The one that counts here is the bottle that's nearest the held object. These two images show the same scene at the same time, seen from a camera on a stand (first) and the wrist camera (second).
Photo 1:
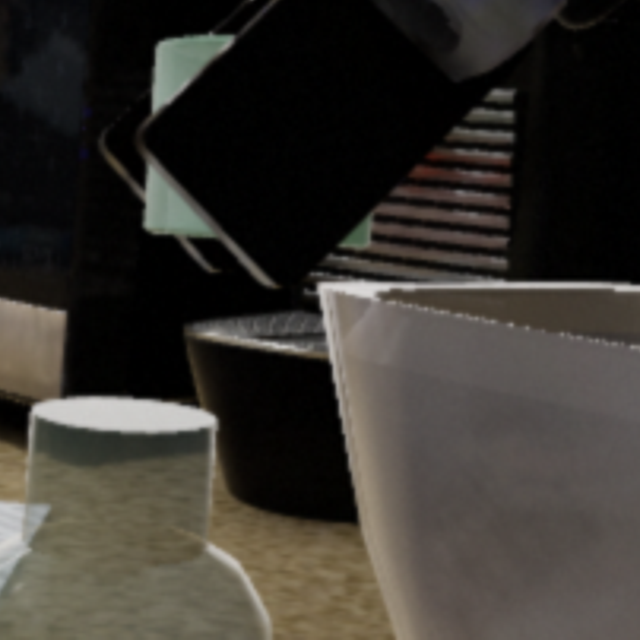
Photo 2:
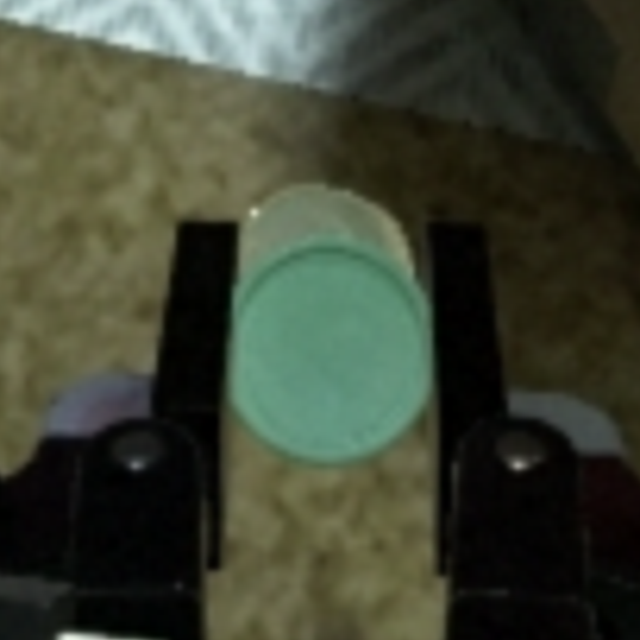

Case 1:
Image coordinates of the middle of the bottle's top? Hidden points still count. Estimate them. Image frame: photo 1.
[124, 413]
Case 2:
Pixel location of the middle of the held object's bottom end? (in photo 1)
[256, 240]
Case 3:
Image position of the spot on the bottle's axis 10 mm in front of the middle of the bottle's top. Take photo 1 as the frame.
[131, 316]
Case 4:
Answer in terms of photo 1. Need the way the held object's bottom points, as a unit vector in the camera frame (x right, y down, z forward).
[-0.07, 0.99, -0.11]
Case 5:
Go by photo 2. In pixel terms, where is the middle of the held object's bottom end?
[326, 363]
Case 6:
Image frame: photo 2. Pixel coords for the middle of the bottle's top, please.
[296, 273]
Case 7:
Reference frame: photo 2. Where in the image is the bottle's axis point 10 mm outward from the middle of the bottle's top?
[290, 260]
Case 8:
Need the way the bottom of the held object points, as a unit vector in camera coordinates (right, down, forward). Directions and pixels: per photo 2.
[0.01, 0.35, 0.94]
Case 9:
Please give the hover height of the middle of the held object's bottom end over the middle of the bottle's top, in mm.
18.1 mm
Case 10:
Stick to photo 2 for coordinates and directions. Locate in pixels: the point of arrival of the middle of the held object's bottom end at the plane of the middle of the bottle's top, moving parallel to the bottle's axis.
[335, 378]
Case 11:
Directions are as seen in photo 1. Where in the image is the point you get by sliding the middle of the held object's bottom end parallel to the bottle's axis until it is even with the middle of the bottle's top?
[245, 408]
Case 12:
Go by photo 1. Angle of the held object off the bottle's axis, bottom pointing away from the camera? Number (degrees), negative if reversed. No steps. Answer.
-5
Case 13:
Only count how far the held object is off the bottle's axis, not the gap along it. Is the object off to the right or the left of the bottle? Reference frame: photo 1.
It's off to the right.
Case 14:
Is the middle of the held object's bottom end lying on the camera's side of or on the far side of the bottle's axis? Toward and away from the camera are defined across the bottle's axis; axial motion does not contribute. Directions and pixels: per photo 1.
Far side
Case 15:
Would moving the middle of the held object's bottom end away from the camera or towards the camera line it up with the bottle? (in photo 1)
Towards
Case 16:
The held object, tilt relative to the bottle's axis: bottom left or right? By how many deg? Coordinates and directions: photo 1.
0°
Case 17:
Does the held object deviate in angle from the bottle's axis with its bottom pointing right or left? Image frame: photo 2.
Left
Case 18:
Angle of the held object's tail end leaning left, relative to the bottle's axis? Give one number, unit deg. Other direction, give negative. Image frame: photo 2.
-4
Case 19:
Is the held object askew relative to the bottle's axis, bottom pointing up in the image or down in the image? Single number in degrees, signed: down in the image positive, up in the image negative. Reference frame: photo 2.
-1
